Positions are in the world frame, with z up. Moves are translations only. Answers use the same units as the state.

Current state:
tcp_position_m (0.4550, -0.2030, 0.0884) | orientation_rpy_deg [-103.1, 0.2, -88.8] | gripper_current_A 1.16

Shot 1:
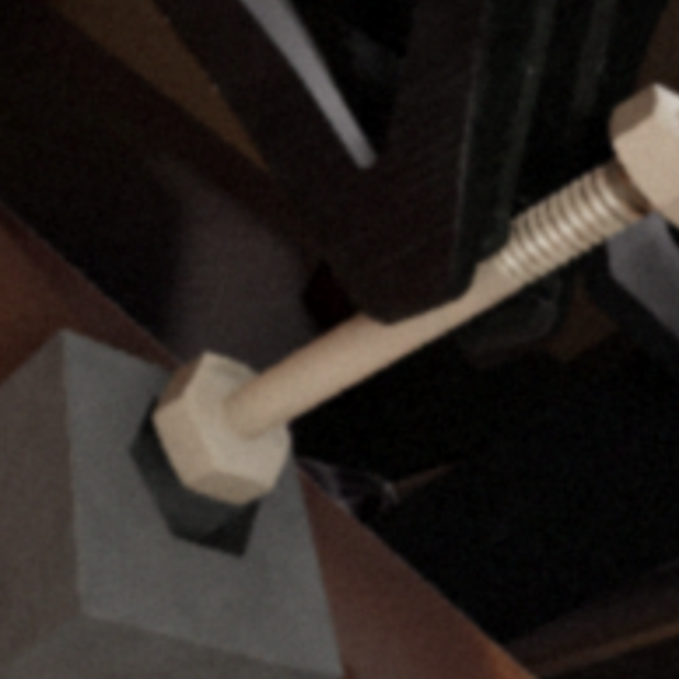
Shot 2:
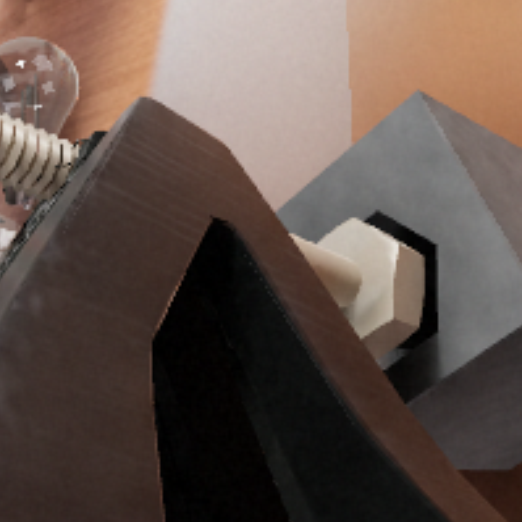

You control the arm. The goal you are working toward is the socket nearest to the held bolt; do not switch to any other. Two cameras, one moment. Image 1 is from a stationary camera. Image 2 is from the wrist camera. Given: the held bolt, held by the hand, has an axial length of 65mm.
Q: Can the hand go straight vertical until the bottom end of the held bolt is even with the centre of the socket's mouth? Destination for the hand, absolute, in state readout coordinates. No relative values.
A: (0.4550, -0.2030, 0.0847)
